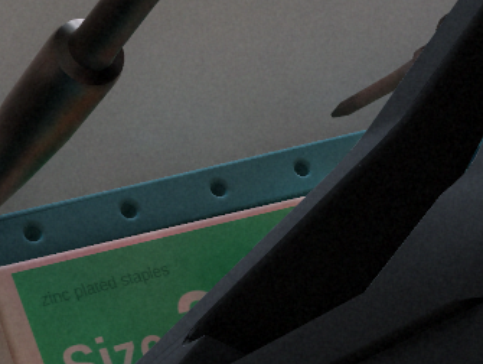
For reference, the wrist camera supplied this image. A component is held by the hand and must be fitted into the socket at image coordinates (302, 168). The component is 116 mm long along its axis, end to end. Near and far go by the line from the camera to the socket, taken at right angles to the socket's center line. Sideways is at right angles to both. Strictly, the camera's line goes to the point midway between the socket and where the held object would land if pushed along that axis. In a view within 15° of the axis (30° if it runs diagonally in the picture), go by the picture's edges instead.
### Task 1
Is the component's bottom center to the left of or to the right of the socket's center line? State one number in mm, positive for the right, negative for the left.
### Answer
-1.5
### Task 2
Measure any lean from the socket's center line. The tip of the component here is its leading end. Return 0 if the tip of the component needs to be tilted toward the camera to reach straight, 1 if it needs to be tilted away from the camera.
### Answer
0
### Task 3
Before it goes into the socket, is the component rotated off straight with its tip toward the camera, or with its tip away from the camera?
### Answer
It's rotated with its tip away from the camera.
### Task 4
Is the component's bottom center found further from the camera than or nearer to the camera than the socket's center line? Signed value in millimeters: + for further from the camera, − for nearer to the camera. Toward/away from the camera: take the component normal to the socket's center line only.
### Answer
-18.7
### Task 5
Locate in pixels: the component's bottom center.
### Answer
(332, 115)
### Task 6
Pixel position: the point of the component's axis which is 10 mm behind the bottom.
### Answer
(375, 91)
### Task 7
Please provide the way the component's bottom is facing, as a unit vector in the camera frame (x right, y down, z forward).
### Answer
[-0.56, 0.32, 0.76]
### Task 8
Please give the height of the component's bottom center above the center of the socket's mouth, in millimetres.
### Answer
37.6 mm
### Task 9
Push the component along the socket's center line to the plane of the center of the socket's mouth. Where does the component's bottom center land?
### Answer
(229, 239)
